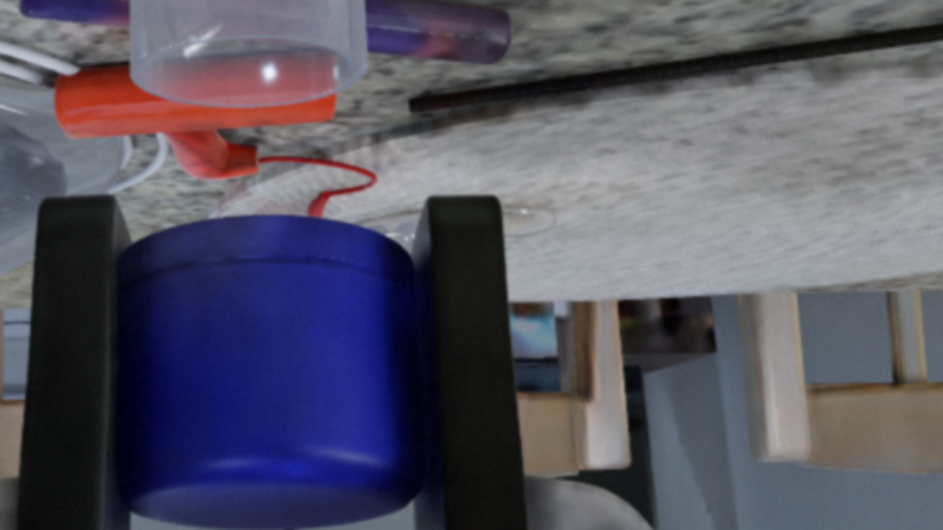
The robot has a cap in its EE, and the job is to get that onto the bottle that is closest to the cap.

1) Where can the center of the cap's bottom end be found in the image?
(262, 271)
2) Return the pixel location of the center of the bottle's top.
(249, 73)
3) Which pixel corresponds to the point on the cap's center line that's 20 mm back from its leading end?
(266, 471)
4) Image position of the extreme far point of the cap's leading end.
(262, 319)
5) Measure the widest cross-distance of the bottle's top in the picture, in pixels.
239 px
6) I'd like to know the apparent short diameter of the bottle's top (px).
76 px
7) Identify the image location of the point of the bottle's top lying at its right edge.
(368, 70)
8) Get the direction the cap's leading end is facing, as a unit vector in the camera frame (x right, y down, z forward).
[-0.01, -0.89, 0.45]
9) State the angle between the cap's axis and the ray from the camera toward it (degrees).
69.5°
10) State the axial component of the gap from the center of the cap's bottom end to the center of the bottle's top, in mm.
21 mm
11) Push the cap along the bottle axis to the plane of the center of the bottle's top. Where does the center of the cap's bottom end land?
(257, 75)
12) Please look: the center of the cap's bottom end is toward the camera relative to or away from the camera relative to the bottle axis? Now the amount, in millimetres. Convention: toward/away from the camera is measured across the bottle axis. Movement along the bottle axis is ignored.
Away, 1 mm
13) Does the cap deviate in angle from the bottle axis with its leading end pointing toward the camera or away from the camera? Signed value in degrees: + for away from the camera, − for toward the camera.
+10.7
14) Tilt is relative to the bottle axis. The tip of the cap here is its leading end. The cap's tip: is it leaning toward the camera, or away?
away
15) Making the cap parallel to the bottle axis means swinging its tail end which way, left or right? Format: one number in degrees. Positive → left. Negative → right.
-0.1
